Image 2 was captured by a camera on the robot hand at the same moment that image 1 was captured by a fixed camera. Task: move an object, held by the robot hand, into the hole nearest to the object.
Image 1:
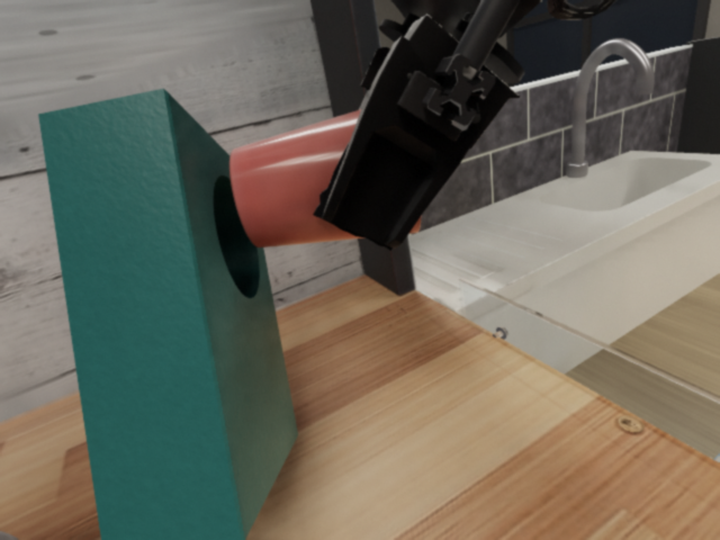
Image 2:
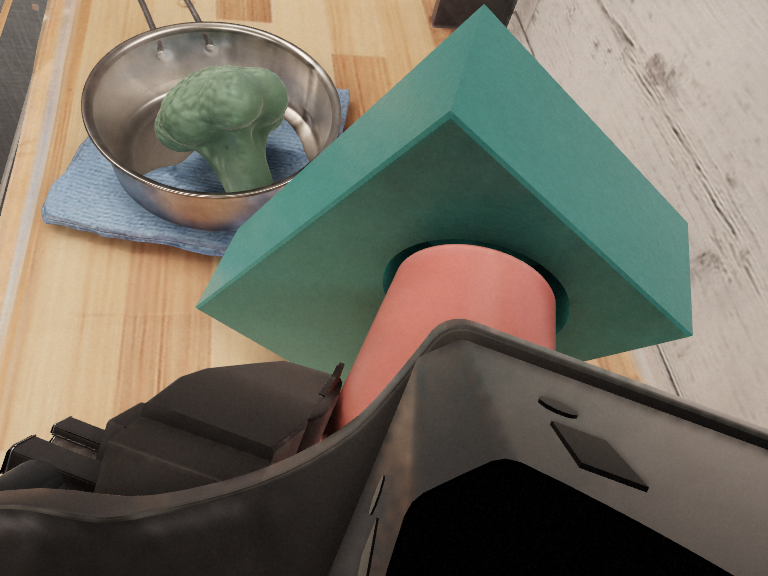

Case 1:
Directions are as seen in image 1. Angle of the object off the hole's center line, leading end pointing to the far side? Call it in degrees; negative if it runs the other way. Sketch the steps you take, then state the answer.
If it were straight, the object would be seen about 76° from end-on
It's seen about 76° from end-on
Its back end leans 76 - 76 = 0°
Answer: 0

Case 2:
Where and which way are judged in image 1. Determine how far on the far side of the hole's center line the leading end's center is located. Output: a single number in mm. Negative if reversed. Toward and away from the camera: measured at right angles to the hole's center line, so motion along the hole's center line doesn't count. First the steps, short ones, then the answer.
Image 1: leading end at (247, 199), hole at (239, 237)
Image 2: leading end at (473, 294), hole at (472, 301)
Let g be the gap along the axis, d the offset away from image 1's camera, and s the offset downward in image 1
s ≈ -12.0 mm
In image 1 it looks 5.4 mm out along the axis: 0.96 g + 0.27 d + 0.01 s = 5.4
In image 2 it looks -0.1 mm across the axis (right is positive): 0.9 d - 0.43 s = -0.1
Solving: g = 7.4 mm, d = -5.8 mm
Answer: -5.8
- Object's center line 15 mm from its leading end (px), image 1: (292, 190)
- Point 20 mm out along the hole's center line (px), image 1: (295, 226)
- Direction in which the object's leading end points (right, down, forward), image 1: [-0.98, 0.19, 0.01]
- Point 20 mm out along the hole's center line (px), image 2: (455, 377)
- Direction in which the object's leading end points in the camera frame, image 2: [0.27, -0.80, 0.54]
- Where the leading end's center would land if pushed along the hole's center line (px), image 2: (479, 266)
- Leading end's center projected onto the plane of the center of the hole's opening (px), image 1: (225, 203)

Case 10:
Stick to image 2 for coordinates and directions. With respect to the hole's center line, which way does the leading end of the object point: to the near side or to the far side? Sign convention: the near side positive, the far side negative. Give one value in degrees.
0

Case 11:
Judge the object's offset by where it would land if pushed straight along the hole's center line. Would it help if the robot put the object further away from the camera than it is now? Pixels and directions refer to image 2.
Yes

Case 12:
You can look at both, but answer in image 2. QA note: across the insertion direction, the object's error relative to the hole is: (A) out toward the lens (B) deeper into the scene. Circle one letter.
A
